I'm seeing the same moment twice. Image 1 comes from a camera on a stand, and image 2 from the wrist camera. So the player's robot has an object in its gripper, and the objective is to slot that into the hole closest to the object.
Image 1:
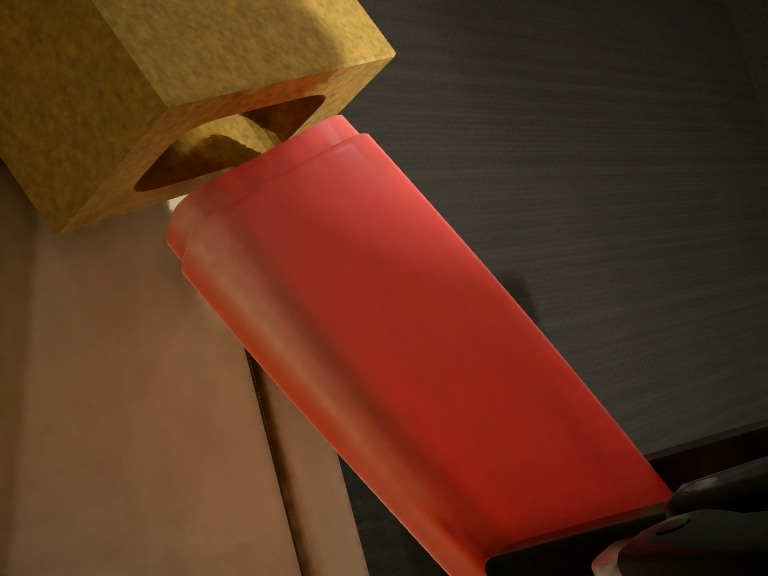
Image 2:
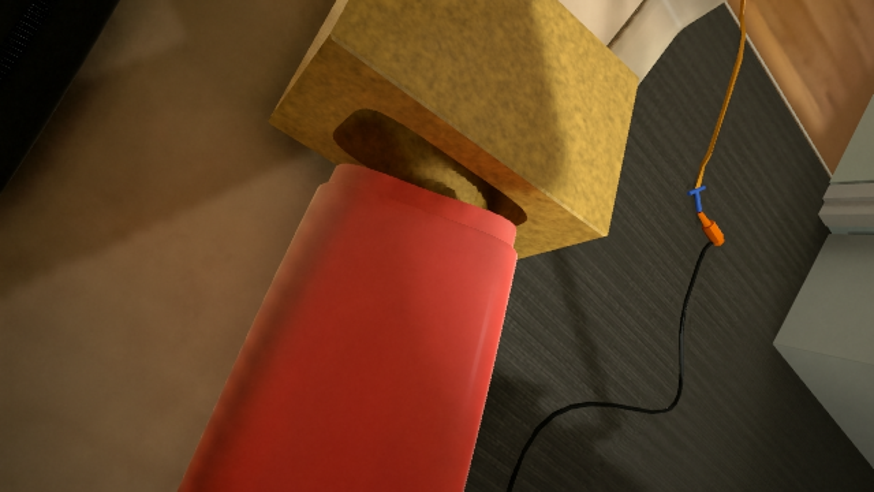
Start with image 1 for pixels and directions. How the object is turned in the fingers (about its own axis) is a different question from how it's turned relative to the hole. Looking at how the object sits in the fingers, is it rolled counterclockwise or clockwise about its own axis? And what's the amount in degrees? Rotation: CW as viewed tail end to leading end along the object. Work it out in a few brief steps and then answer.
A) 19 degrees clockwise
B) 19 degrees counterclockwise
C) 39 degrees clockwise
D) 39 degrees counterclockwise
Across its leading end, its midline runs from (168, 226) to (336, 132)
Square in the fingers, that would run from (178, 203) to (325, 154)
So it's rolled about 19° counterclockwise
=> B
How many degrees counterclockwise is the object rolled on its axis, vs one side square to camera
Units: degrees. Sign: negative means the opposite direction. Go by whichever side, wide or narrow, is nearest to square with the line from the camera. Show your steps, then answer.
Across its leading end, its midline runs from (168, 226) to (336, 132)
Square to the camera, that would run from (173, 248) to (338, 107)
So it's rolled about 30° clockwise
=> -30
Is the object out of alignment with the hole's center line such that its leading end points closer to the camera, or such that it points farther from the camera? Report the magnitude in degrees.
Farther, 7 degrees
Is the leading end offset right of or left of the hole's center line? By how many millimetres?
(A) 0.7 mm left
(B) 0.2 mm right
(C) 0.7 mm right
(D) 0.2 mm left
A
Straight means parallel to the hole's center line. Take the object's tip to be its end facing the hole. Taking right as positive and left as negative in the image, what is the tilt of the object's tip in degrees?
-5°
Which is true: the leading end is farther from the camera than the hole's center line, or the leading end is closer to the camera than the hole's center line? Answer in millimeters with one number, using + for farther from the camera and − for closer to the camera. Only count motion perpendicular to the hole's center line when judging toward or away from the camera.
2.1
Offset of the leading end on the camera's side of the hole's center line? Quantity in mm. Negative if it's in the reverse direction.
-2.1
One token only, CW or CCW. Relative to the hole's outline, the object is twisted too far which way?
CCW
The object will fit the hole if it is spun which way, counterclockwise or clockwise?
clockwise
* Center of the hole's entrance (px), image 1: (234, 141)
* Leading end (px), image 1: (256, 177)
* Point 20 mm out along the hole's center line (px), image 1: (294, 225)
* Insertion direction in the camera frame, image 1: [-0.58, -0.81, 0.12]
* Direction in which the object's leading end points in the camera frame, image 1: [-0.64, -0.73, 0.24]
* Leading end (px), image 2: (421, 212)
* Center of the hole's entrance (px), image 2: (432, 179)
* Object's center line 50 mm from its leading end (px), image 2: (343, 436)
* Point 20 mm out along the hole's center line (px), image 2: (402, 256)
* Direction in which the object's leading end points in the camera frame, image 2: [0.25, -0.80, 0.54]
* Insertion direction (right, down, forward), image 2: [0.30, -0.86, 0.41]
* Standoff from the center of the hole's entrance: 7.7 mm
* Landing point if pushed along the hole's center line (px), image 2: (432, 184)
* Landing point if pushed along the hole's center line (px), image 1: (233, 146)
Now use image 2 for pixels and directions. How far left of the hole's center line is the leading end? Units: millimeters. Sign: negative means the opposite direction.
-0.5
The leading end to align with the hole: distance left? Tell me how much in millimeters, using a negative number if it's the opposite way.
0.5
